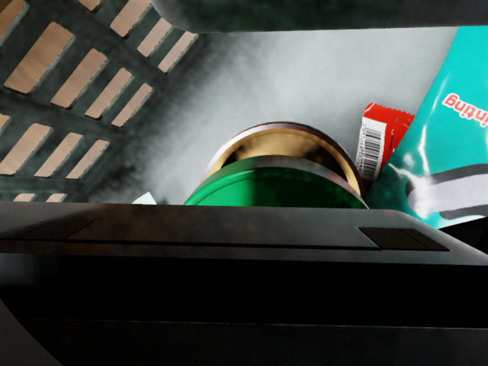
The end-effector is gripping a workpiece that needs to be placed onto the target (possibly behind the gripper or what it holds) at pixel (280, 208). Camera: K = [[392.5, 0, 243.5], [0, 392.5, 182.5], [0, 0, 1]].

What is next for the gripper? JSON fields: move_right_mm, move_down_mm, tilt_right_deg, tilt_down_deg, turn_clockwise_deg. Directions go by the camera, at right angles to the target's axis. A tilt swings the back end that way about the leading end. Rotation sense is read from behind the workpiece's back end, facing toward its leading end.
{"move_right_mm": 1.9, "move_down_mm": -15.0, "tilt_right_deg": 0, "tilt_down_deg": -10, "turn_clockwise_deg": 0}

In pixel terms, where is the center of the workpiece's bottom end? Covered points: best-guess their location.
[273, 256]

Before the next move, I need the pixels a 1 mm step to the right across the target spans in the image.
2.9

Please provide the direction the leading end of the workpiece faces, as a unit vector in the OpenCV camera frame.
[0.09, -0.21, 0.97]

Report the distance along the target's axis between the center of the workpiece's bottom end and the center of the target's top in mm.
Unclear when looking along the axis: roughly 0 to 15 mm. A side view would help.

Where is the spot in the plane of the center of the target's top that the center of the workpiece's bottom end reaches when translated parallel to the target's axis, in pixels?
[274, 250]
